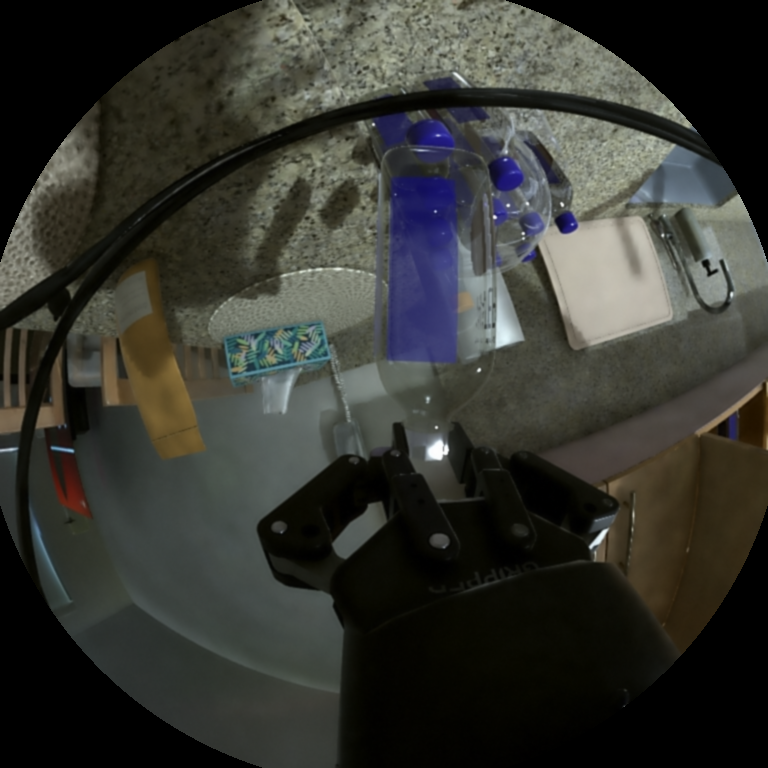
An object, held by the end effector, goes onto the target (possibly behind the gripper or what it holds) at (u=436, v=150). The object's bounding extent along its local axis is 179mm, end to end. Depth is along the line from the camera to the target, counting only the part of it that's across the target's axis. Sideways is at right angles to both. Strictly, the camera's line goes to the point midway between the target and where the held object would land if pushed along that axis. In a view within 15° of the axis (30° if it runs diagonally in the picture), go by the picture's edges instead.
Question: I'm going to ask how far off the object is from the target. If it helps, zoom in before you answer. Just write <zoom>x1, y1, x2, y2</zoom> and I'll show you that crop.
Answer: <zoom>320, 80, 580, 340</zoom>
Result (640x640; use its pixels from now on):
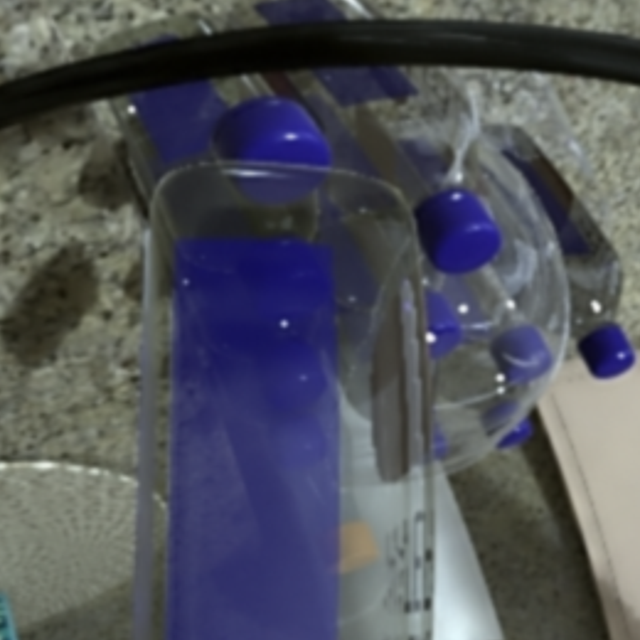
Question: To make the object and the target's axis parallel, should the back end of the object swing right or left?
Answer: right
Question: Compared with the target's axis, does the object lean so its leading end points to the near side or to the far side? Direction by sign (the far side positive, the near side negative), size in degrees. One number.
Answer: -3
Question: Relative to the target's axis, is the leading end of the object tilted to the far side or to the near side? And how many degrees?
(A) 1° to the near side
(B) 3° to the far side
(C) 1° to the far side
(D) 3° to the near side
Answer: D
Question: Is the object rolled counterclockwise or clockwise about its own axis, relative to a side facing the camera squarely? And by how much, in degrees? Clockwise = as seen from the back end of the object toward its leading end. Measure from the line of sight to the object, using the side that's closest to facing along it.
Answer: 7° clockwise
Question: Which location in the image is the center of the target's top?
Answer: (285, 174)
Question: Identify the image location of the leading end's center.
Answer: (274, 220)
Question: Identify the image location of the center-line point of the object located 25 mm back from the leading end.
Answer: (276, 298)
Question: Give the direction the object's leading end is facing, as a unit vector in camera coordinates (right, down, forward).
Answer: [0.03, -0.99, -0.15]
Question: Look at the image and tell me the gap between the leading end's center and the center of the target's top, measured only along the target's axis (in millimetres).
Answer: 19.6
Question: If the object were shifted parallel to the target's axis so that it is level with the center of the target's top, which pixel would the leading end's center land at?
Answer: (249, 176)
